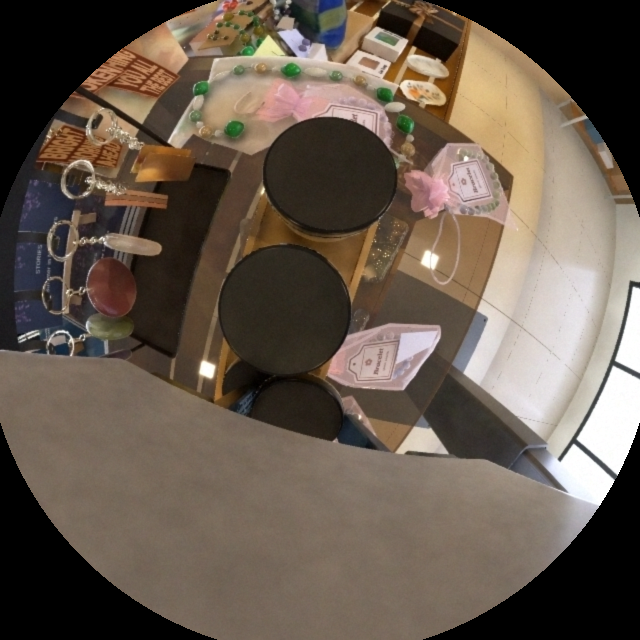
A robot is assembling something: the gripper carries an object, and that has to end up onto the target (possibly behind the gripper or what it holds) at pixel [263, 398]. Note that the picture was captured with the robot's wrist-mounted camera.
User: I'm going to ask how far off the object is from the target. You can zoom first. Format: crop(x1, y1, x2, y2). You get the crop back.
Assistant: crop(150, 280, 410, 540)
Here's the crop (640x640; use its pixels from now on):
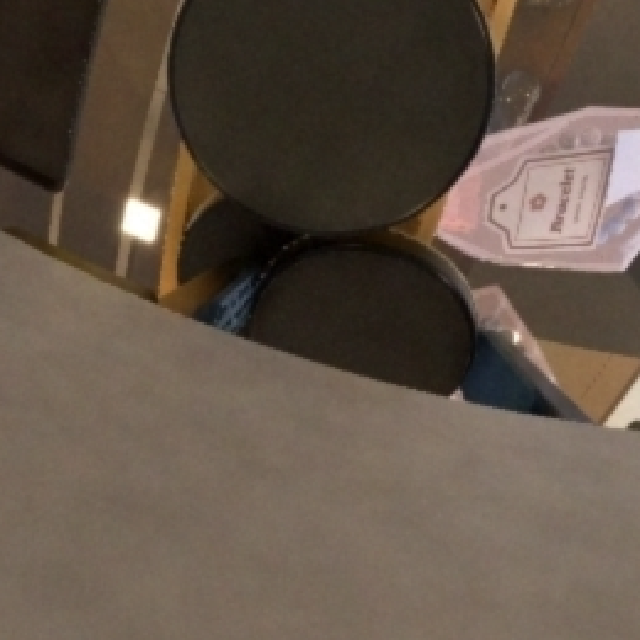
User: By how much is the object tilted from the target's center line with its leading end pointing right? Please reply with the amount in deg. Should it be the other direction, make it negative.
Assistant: 4
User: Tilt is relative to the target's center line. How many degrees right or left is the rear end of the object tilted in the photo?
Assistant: 4° left.
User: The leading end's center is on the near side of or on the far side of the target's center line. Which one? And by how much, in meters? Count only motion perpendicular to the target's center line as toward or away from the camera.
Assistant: 0.0038 m to the far side
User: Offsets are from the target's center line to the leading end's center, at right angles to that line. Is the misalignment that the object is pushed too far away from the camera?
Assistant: Yes
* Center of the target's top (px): [278, 291]
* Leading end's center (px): [363, 325]
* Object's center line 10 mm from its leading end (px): [360, 345]
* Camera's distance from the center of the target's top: 17.4 cm
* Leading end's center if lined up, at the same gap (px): [276, 298]
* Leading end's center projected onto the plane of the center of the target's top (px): [364, 317]
